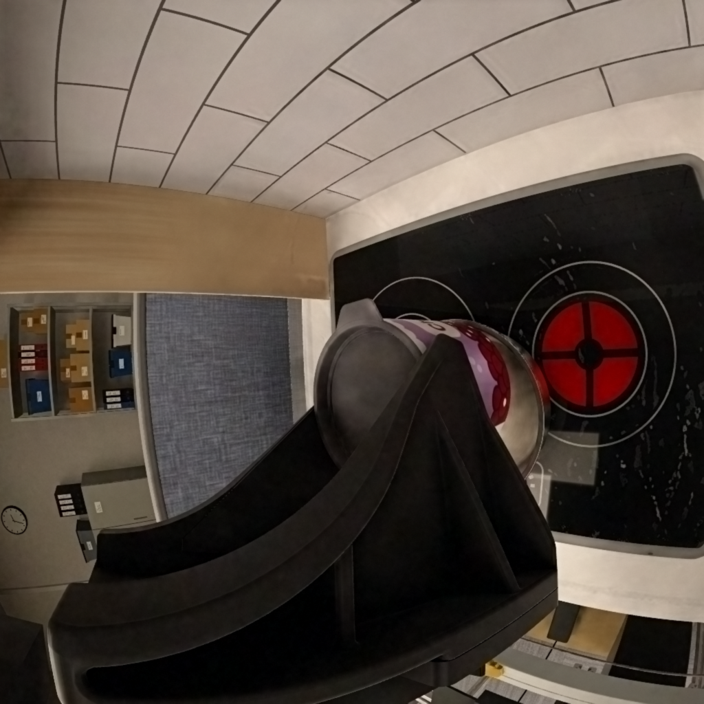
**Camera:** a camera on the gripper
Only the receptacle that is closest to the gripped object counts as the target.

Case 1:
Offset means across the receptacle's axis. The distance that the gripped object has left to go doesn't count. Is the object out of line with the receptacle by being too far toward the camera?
Yes
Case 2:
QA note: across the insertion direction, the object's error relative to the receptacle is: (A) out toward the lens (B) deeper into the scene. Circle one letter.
A
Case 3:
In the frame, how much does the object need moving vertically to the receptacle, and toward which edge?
13.3 mm, toward the bottom edge
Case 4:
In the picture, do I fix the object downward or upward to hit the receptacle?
Fix it downward in the picture.
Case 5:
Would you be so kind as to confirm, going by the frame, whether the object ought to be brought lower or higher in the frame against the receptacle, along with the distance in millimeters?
Lower, 13.3 mm
